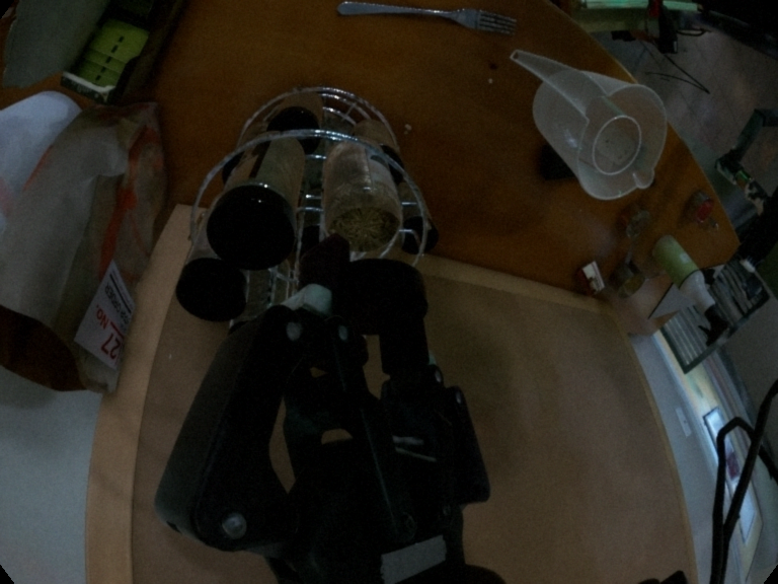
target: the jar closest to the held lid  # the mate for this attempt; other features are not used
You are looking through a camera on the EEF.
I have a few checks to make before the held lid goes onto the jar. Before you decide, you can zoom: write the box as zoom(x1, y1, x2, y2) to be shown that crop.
zoom(290, 160, 510, 380)
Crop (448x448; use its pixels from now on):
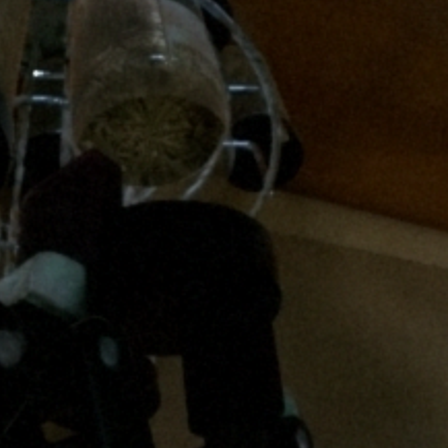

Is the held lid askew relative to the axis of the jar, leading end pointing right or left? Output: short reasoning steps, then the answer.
Leading end at (169, 262)
10 mm back along its center line: (171, 304)
If it were straight, that would be at (174, 299)
The difference has a component of 4.0 px left
At about 5.0 px/mm, that's 4.0 / 5.0 = 0.8 mm
Its tail end leans asin(0.8 / 10) = 5° that way, so its leading end points right
Answer: Right

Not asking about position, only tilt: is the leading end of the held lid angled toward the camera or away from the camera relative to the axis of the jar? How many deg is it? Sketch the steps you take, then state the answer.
If it were straight, the held lid would be seen about 48° from end-on
It's seen about 60° from end-on
Its tail end leans 60 - 48 = 12° away from the camera, so its leading end points toward the camera
Answer: Toward, 12°
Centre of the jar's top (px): (150, 133)
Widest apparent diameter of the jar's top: 144 px
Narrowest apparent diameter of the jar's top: 114 px
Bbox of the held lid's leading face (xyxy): [60, 198, 276, 309]
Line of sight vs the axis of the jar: 37°
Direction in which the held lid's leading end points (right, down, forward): [-0.07, -0.87, 0.49]
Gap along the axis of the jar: 44.8 mm
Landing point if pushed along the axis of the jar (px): (151, 133)
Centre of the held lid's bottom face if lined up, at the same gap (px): (168, 262)
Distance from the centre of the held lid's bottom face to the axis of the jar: 0.2 mm
